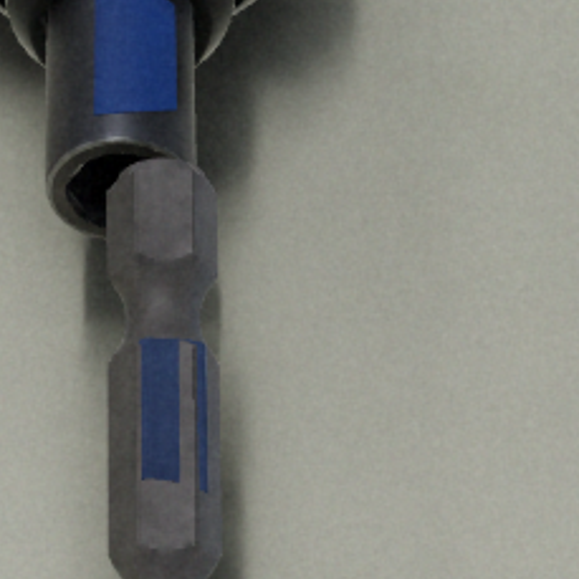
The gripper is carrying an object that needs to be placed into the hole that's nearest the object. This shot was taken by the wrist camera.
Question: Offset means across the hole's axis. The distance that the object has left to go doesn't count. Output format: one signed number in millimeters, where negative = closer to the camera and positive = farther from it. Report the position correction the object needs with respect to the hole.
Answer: 5.1
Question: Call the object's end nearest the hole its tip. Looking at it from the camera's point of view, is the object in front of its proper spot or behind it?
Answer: front
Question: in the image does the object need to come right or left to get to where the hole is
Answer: left
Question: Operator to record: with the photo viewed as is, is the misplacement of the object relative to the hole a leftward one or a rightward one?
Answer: Rightward
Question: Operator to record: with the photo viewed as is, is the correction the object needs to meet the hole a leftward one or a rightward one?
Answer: Leftward
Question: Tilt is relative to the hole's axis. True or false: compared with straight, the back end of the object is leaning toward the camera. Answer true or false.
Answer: false
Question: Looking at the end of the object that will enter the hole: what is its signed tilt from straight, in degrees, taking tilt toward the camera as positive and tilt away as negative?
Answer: 12°
